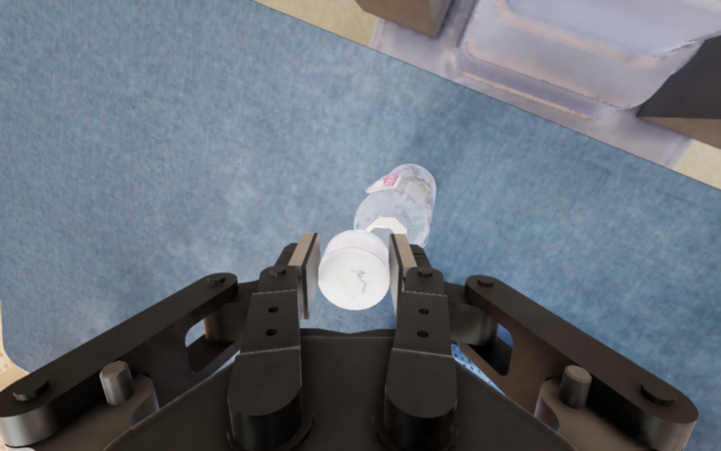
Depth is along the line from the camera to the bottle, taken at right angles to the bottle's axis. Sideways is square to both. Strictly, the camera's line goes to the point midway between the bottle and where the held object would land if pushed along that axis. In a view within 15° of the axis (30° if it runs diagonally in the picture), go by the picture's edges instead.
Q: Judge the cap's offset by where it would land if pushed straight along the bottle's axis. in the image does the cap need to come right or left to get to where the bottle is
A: right

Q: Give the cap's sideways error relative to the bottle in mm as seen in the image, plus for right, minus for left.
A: -8.3 mm

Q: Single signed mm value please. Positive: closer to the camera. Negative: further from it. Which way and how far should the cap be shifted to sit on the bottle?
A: -4.8

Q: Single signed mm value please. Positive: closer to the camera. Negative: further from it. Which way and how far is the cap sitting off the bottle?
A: 4.8

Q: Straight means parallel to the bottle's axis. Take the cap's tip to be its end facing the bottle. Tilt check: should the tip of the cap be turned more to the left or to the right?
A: right

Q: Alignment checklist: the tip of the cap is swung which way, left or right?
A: left
